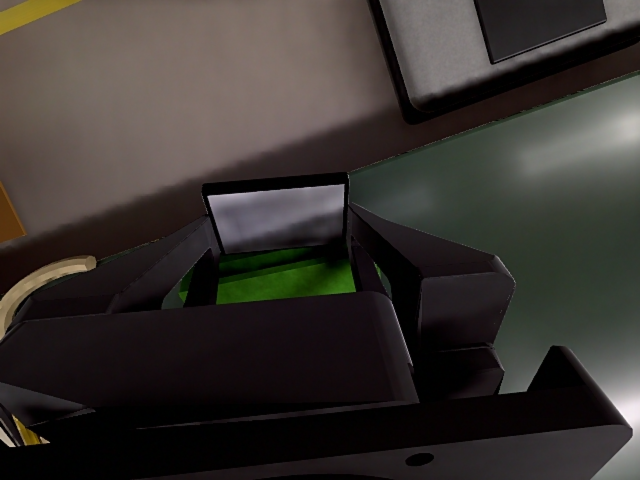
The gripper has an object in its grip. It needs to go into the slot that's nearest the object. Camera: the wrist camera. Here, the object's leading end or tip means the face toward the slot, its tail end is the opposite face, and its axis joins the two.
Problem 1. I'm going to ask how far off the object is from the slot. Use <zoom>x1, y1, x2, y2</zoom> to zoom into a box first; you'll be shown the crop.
<zoom>80, 110, 420, 450</zoom>
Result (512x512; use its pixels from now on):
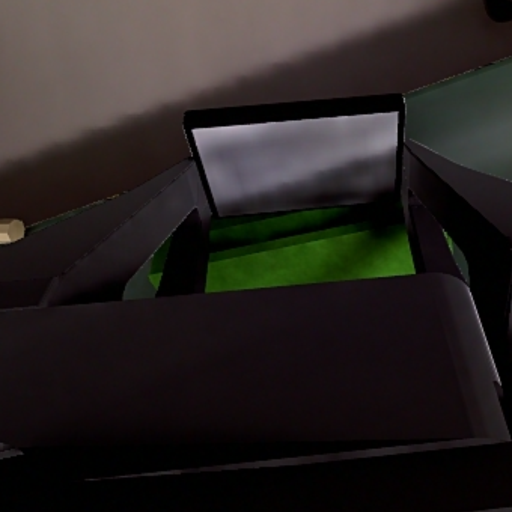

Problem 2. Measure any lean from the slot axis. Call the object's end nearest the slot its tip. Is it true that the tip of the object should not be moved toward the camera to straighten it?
No

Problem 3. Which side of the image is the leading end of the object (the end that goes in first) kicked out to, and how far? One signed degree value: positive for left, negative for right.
8.0°

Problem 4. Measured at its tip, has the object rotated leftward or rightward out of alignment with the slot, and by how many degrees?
Leftward, 8.0°

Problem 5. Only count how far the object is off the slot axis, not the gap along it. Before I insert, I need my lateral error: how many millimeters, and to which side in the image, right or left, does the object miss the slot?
9 mm, right

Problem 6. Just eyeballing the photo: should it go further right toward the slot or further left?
It should go further left.

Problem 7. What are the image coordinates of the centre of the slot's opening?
(279, 227)

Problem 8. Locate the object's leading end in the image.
(307, 204)

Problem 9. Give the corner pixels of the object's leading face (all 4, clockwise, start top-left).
(213, 205), (398, 188), (401, 203), (212, 221)

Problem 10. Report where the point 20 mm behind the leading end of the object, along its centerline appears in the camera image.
(300, 150)

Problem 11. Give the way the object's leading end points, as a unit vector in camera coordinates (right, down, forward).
[0.02, 0.67, 0.74]

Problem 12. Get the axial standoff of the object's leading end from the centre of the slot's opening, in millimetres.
5

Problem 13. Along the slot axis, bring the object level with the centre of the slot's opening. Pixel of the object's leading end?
(312, 216)
